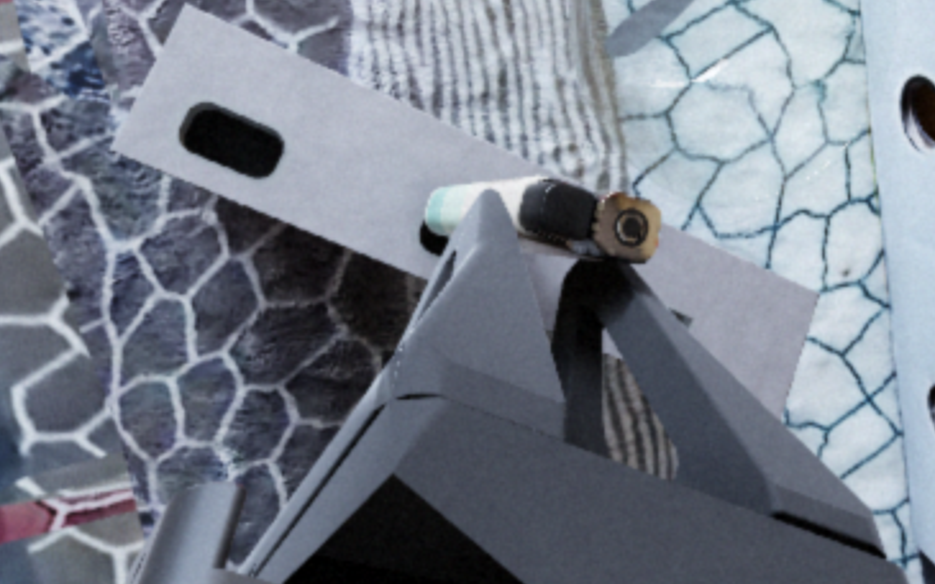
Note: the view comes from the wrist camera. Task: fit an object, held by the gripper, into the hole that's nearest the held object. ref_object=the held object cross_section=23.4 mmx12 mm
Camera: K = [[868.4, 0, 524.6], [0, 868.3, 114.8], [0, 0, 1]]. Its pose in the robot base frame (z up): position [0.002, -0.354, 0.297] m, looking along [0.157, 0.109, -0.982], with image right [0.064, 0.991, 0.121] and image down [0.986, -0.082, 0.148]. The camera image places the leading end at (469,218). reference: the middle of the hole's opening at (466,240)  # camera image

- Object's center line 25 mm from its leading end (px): (500,218)
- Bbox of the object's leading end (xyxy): [424, 187, 512, 248]
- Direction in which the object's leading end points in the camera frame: [-0.35, 0.11, 0.93]
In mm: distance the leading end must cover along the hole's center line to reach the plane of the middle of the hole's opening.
Can't tell exactly when looking along the axis: roughly 0 to 14 mm. A side view would help.
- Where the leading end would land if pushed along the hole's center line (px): (467,218)
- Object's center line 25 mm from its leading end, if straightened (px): (493,218)
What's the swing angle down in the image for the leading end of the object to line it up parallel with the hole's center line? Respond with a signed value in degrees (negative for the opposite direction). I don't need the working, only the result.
0.0
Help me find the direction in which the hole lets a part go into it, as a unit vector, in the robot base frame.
[0.24, -0.19, -0.95]
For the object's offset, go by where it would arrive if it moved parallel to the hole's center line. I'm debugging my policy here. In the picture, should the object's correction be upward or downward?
Downward
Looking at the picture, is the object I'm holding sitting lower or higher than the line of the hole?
higher
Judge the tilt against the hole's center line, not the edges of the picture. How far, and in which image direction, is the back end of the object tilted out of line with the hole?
3.7° to the right
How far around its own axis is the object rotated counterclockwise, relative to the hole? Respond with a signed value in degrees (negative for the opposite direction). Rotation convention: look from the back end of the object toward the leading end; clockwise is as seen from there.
7.3
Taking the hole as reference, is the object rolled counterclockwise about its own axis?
Yes
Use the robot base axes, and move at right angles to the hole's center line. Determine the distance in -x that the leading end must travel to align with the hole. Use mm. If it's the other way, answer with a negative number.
-5
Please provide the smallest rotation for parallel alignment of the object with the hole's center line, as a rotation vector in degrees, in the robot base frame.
[4, 0, 1]
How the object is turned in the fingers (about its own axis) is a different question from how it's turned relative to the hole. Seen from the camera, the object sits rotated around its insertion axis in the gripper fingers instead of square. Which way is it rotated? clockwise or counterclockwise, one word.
counterclockwise
